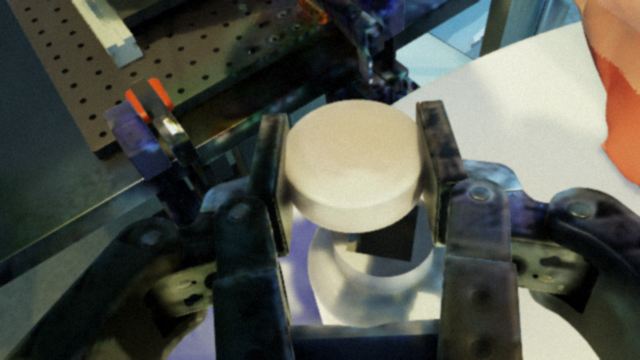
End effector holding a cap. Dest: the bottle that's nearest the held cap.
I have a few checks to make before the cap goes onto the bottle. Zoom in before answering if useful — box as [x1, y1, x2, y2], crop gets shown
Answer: [260, 120, 500, 360]
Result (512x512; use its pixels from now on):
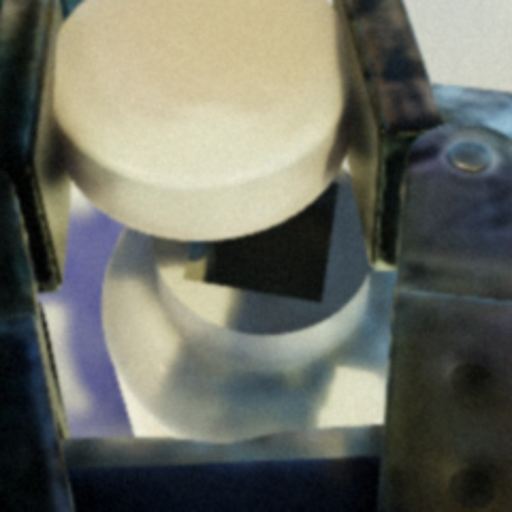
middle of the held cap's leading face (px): [202, 119]
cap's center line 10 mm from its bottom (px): [199, 69]
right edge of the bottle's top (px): [376, 228]
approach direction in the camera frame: [0.10, 0.55, 0.83]
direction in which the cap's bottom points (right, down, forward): [0.10, 0.63, 0.77]
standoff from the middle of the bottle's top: 27 mm
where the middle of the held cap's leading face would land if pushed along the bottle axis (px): [208, 216]
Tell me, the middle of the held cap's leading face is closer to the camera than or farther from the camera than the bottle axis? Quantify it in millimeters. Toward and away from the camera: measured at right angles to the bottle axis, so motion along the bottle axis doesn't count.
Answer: 3 mm farther
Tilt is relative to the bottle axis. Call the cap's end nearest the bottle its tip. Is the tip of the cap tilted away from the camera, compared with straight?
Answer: No
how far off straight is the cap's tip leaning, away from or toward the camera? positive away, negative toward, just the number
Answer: -5°
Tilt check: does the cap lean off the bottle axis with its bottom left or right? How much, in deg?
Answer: 0°
